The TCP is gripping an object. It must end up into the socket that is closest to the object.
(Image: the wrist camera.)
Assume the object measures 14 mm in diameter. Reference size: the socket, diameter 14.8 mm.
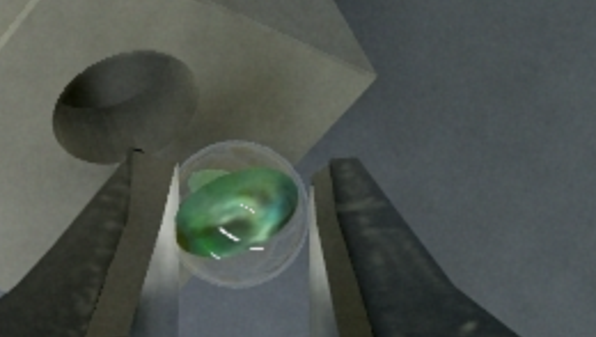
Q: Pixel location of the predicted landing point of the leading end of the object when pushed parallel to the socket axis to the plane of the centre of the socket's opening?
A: (199, 129)
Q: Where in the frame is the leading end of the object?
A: (213, 160)
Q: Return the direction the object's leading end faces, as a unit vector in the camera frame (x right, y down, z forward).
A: [-0.32, -0.69, 0.66]
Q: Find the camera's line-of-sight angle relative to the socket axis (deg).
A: 46
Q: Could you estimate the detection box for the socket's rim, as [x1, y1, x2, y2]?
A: [52, 51, 199, 164]
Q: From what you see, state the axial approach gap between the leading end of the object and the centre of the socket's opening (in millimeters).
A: 4.6
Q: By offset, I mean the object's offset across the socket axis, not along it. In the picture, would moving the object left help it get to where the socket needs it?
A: Yes
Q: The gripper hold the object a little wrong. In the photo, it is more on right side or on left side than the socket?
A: Right side
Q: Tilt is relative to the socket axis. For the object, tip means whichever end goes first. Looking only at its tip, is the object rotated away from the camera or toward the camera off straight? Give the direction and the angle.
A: Toward the camera, 4°
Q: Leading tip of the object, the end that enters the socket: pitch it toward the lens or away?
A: Away
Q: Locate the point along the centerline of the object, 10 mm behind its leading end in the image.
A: (246, 237)
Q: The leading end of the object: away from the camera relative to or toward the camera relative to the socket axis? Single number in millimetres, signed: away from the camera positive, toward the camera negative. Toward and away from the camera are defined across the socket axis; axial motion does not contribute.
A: 6.8
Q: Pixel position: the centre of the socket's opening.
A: (126, 109)
